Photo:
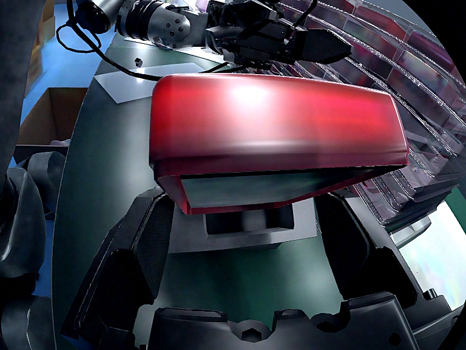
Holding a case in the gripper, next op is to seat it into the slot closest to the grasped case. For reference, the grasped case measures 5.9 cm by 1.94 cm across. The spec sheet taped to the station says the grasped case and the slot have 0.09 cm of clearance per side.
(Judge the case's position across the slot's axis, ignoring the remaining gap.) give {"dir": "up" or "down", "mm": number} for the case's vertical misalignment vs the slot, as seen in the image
{"dir": "up", "mm": 14.2}
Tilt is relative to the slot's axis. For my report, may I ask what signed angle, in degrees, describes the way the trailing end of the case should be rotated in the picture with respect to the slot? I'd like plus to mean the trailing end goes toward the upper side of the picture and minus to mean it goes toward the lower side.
-2.6°
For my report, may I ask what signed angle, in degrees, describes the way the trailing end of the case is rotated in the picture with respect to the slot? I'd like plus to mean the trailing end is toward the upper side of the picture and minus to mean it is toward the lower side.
+2.6°
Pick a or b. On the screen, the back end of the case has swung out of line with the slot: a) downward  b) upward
b
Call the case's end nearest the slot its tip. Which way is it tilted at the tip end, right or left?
left
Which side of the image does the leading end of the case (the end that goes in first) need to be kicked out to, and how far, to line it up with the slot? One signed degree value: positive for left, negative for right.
-3.8°
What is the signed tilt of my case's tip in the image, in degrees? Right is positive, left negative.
-3.8°
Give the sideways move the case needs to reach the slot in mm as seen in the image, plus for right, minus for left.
+13.6 mm
